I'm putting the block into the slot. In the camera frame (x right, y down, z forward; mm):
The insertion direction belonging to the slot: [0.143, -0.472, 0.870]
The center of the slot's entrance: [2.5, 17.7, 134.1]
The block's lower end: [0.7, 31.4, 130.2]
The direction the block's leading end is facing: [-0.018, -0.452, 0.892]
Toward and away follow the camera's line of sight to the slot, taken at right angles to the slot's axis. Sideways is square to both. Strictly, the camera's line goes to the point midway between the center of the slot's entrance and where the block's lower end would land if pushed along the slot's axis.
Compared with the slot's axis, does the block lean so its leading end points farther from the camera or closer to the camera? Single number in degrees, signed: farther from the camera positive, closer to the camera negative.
3
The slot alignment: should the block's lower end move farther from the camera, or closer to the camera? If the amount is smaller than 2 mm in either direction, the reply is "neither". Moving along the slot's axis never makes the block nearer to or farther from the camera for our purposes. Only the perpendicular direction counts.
Closer
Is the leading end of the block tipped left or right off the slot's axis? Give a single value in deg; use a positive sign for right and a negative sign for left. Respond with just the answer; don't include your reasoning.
-9
